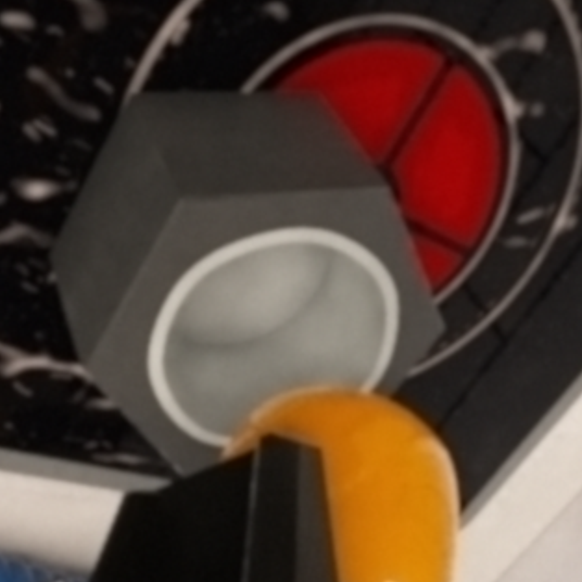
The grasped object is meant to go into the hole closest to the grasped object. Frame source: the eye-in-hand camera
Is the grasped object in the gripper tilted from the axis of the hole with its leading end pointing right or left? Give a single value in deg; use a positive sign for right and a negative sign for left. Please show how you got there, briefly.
Leading end at (343, 447)
10 mm back along its center line: (334, 499)
If it were straight, that would be at (366, 492)
The difference has a component of 31.8 px left
At about 6.68 px/mm, that's 31.8 / 6.68 = 4.8 mm
Its tail end leans asin(4.8 / 10) = 29° that way, so its leading end points right
Answer: +29
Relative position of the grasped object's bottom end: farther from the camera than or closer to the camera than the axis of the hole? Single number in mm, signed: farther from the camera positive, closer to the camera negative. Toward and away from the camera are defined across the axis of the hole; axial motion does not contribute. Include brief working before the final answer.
Leading end at (343, 447), hole at (278, 350)
Gap along the axis ≈ 22.3 mm
Pushed straight in, it lands at (297, 359)
Its miss has a component of 17.2 px farther from the camera
Scale that way ≈ 4.57 px/mm
Offset = 17.2 / 4.57 = 3.8 mm
Answer: +3.8
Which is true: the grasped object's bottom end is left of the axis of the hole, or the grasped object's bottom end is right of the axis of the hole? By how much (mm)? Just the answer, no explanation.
2.2 mm right
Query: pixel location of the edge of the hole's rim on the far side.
(316, 423)
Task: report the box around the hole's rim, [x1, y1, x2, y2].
[162, 241, 386, 438]
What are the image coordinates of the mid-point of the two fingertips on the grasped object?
(304, 556)
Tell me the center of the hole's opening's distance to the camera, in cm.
15.2 cm
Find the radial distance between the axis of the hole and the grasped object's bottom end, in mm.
4.4
